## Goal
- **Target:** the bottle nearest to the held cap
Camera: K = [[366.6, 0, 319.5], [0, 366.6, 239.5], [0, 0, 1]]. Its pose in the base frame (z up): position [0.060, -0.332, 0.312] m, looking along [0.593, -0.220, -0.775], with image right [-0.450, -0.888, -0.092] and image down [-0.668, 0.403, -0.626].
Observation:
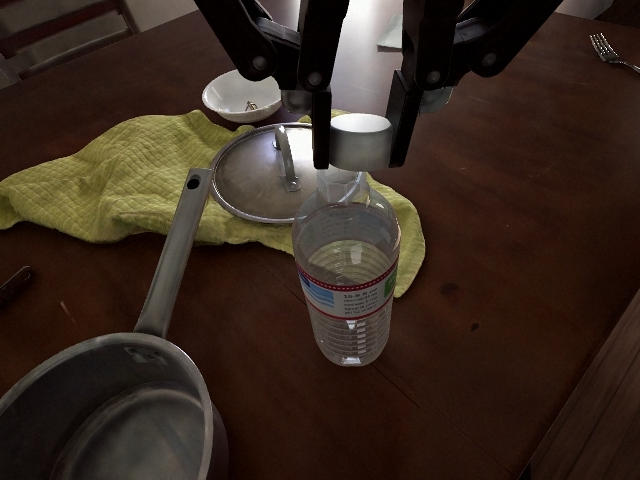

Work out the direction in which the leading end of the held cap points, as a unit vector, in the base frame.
[-0.21, 0.21, -0.96]
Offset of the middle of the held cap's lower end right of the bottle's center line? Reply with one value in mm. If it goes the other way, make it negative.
8.2
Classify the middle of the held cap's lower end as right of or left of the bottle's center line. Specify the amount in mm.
Right, 8.2 mm
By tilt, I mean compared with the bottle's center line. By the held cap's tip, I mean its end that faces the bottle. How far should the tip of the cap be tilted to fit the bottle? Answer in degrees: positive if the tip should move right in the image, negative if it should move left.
+5°
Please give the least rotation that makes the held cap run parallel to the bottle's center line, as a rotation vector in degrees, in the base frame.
[-12, -12, 0]
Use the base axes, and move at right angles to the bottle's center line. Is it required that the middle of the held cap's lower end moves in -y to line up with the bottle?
No
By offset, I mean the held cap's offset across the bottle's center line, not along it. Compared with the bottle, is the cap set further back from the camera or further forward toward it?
Further forward
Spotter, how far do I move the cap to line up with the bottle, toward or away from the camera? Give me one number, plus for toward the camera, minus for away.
-2.8 mm
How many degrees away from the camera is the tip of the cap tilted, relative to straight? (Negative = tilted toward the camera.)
-16°
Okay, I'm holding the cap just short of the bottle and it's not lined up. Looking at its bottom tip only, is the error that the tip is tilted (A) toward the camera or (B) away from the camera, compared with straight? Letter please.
A
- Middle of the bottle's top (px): x=341, y=169
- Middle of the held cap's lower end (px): x=358, y=158
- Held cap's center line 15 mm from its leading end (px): x=360, y=126
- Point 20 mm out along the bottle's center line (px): x=339, y=134
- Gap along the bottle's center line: 8.2 mm
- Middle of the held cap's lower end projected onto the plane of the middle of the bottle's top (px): x=358, y=172
